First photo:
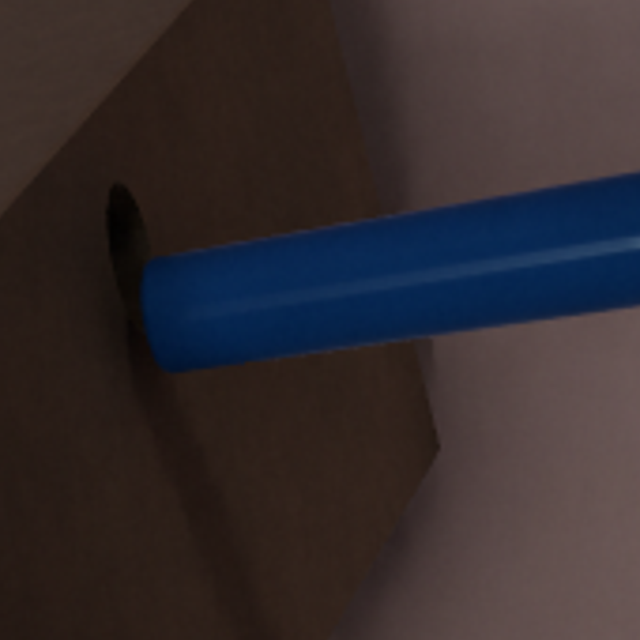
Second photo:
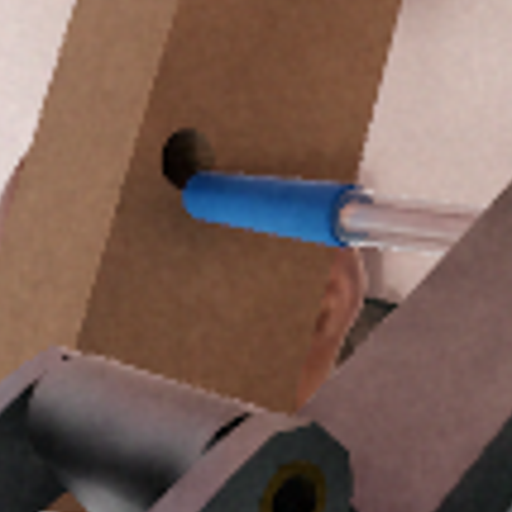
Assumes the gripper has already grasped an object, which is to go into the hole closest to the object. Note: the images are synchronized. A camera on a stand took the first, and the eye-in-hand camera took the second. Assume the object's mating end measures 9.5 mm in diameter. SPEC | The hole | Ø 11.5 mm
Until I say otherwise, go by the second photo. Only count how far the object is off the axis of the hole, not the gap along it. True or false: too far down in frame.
True

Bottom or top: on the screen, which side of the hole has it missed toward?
bottom

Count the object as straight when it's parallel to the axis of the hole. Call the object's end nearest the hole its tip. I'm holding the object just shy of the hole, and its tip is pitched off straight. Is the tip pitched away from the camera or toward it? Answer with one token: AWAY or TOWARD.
TOWARD

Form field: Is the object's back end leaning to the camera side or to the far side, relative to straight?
The back end leans 2° to the far side.

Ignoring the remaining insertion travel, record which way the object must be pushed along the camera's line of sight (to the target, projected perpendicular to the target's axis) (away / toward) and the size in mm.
Toward, 2.3 mm
